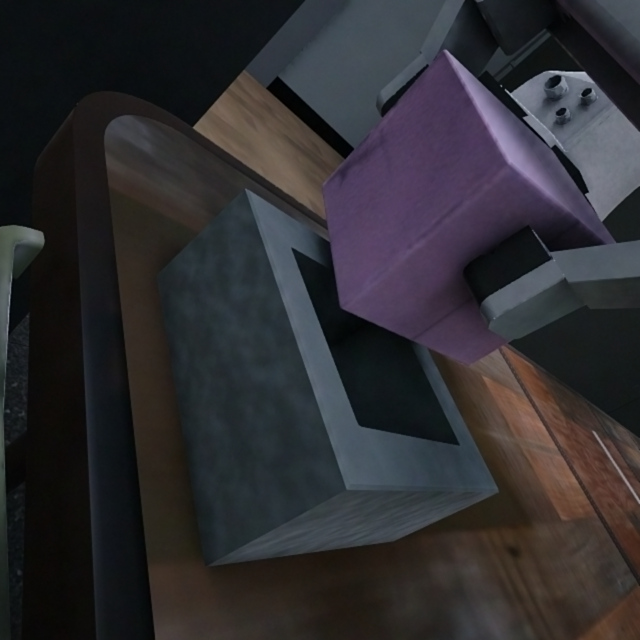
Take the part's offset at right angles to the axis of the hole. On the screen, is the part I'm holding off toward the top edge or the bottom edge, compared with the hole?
top
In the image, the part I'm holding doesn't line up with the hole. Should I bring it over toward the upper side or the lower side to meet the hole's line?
lower
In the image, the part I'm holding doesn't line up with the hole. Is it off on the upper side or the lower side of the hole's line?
upper
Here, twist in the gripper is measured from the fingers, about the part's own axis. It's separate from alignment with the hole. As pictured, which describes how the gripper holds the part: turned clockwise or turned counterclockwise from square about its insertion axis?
It's held turned clockwise from square.
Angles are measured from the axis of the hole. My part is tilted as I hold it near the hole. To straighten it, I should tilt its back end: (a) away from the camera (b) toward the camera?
a
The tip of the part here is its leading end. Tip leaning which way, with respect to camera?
Away from the camera.
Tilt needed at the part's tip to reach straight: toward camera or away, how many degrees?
Toward, 12°
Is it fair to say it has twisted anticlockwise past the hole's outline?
No
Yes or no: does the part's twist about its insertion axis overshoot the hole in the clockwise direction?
Yes
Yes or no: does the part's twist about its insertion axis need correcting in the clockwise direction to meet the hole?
No
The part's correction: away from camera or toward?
Toward the camera.
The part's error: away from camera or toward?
Away from the camera.
